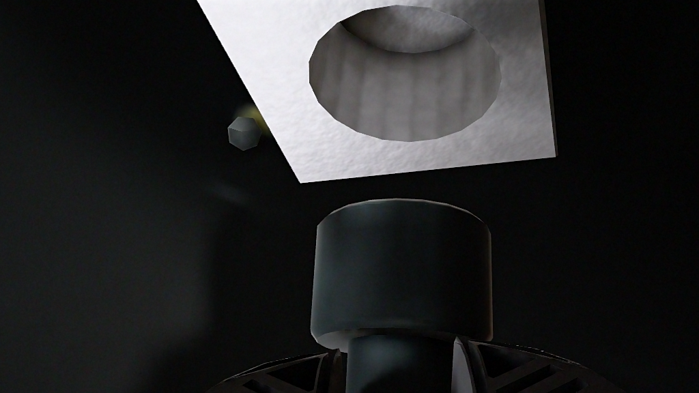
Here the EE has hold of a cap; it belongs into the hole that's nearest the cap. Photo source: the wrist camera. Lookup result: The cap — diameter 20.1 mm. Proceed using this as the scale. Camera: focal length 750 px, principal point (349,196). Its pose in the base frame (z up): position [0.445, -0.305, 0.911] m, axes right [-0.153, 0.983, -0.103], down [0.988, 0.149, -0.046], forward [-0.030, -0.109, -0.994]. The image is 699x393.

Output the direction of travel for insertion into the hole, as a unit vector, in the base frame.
[-0.84, -0.10, -0.54]
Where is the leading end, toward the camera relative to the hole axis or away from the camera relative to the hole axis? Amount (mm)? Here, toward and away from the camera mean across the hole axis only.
Away, 2 mm
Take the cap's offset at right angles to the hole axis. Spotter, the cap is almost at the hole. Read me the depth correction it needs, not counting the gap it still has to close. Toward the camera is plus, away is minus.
+2 mm
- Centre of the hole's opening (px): (403,80)
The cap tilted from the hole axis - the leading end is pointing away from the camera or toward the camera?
Toward
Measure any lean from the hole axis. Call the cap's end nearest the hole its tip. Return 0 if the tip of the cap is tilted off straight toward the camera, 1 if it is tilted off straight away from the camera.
0
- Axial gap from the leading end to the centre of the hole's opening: 22 mm
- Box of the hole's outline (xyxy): [308, 5, 501, 141]
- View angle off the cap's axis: 71°
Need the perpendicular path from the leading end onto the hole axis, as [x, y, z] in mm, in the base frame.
[-0.8, -1.1, 1.4]
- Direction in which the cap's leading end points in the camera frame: [0.05, -0.93, 0.36]
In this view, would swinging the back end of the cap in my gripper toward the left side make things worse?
No
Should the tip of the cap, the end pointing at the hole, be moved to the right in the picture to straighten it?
Yes
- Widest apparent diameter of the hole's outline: 192 px
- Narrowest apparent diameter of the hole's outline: 135 px
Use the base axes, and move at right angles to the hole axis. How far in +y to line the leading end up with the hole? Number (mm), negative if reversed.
-1
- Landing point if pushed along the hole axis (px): (411,89)
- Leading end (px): (403,226)
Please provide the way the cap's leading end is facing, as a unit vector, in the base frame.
[-0.94, -0.13, -0.32]
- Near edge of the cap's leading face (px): (406,194)
